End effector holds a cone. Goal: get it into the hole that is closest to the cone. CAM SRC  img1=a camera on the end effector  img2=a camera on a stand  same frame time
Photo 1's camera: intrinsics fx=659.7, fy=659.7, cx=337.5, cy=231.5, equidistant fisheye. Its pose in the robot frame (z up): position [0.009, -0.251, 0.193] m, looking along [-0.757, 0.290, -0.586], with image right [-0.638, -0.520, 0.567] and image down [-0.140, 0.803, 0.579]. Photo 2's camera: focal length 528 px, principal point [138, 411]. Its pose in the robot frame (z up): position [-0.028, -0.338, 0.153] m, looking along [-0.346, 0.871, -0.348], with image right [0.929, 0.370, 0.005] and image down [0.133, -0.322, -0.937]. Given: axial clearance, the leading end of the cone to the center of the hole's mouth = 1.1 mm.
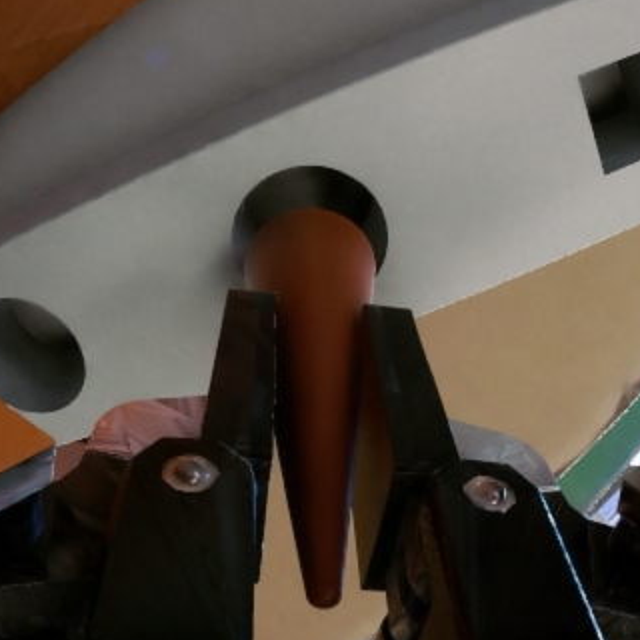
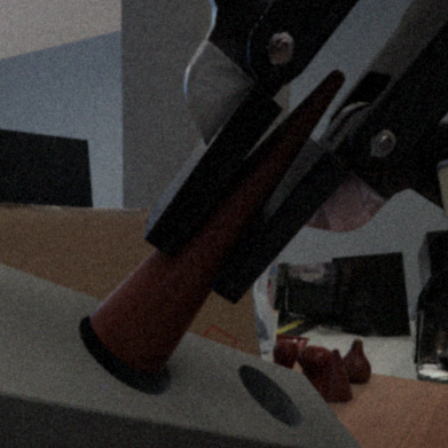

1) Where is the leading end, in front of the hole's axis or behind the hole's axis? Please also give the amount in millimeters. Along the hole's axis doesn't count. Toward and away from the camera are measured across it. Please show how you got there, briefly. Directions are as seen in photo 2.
Photo 2: leading end at [128, 340], hole at [126, 353]
Photo 1: leading end at [310, 269], hole at [309, 241]
Let g be the gap along the axis, d the offset away from photo 2's camera, and s the offset to the right in photo 2
s ≈ -1.9 mm
In photo 2 it looks 3.1 mm out along the axis: 0.9 g + 0.43 d = 3.1
In photo 1 it looks 5.3 mm out along the axis: 0.38 g + 0.85 d - 0.36 s = 5.3
Solving: g = 1.1 mm, d = 4.9 mm
Final answer: 4.9 mm behind
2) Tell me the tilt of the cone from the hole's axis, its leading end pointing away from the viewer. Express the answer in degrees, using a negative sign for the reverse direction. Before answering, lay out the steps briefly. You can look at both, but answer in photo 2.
If it were straight, the cone would be seen about 66° from end-on
It's seen about 65° from end-on
Its back end leans 66 - 65 = 1° toward the viewer, so its leading end points away from the viewer
Final answer: 1
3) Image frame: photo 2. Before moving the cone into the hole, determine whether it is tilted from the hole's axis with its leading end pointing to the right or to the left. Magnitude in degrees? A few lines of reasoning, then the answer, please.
Leading end at [128, 340]
50 mm back along its center line: [253, 182]
If it were straight, that would be at [252, 181]
The difference has a component of 1.3 px to the right
At about 4.43 px/mm, that's 1.3 / 4.43 = 0.3 mm
Its back end leans asin(0.3 / 50) = 0° that way
Final answer: 0°
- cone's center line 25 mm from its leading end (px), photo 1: [312, 335]
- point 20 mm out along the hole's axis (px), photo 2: [172, 296]
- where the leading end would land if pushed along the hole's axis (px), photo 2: [126, 343]
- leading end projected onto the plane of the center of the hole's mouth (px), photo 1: [310, 267]
